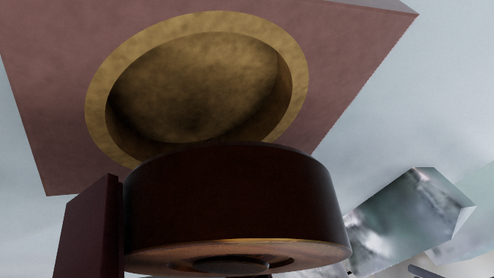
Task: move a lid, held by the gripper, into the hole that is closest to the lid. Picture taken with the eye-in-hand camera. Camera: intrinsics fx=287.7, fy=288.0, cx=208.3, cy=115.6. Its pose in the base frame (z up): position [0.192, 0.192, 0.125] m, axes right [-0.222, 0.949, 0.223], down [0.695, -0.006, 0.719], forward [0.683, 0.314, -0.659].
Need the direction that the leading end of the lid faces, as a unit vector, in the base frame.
[-0.18, 0.15, -0.97]
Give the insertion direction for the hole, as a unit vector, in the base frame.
[0.00, 0.00, -1.00]
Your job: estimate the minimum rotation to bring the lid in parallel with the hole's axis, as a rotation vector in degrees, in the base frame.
[-9, -10, 0]
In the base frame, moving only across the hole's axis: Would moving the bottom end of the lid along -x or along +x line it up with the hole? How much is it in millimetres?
7.3 mm -x
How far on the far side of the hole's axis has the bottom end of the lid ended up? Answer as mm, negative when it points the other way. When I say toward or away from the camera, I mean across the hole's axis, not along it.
8.0
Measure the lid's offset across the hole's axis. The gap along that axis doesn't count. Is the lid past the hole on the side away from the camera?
Yes
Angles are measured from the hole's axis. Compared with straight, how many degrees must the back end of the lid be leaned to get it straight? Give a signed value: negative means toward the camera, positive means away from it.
-6°
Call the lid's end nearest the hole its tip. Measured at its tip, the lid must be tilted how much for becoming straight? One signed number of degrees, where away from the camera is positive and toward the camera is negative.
+6°
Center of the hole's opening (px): x=203, y=115
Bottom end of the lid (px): x=225, y=186
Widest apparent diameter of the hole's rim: 191 px
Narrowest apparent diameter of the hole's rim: 131 px
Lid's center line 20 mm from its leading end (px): x=228, y=239
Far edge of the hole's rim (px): x=217, y=163
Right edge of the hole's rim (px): x=292, y=89
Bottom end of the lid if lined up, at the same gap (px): x=221, y=177
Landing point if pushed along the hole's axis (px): x=207, y=125
